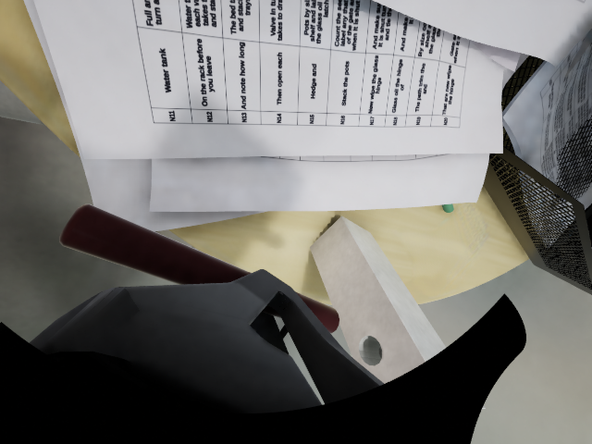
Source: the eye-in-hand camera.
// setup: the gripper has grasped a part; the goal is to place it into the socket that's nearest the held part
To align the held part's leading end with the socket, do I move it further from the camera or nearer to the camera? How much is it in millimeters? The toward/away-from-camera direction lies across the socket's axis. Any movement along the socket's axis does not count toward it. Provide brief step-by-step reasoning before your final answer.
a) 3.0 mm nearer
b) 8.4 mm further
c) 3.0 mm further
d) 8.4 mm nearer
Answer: Leading end at (331, 320), socket at (370, 350)
Gap along the axis ≈ 35.1 mm
Pushed straight in, it lands at (376, 331)
Its miss has a component of 5.3 px nearer to the camera
Scale that way ≈ 1.74 px/mm
Offset = 5.3 / 1.74 = 3.0 mm
So: c

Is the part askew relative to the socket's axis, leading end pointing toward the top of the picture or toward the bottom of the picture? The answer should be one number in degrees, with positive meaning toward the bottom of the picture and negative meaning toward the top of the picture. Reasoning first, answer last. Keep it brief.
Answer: Leading end at (331, 320)
50 mm back along its center line: (236, 284)
If it were straight, that would be at (230, 297)
The difference has a component of 13.2 px toward the top of the picture
At about 3.17 px/mm, that's 13.2 / 3.17 = 4.2 mm
Its back end leans asin(4.2 / 50) = 5° that way, so its leading end points toward the bottom of the picture
So: +5

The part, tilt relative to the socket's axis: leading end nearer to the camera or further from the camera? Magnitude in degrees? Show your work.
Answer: If it were straight, the part would be seen about 42° from end-on
It's seen about 40° from end-on
Its back end leans 42 - 40 = 2° nearer to the camera, so its leading end points further from the camera
So: 2 degrees further

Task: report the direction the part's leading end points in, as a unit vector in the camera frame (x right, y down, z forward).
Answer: [0.70, 0.44, 0.56]

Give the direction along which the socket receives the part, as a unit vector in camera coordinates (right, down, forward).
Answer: [0.74, 0.36, 0.57]

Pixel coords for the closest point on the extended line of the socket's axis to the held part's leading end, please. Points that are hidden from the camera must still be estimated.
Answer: (323, 343)
